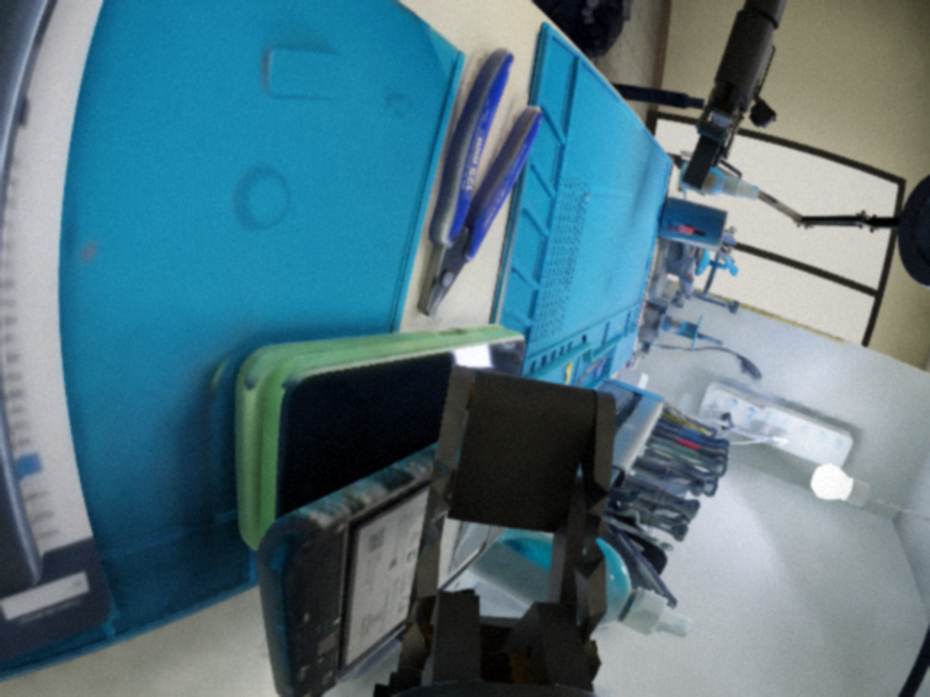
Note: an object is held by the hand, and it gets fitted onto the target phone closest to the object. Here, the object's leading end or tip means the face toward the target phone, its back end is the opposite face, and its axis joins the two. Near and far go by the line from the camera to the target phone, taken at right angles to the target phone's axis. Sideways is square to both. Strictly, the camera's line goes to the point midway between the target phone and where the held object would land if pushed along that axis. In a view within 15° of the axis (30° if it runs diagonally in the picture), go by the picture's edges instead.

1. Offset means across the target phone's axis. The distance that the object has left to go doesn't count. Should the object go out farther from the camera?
Yes

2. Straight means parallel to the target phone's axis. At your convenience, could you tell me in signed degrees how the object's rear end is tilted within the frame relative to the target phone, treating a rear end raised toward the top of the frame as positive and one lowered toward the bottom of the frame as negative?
+2°

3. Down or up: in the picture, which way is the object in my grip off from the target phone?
down

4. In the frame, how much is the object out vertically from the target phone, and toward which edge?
29 mm, toward the bottom edge
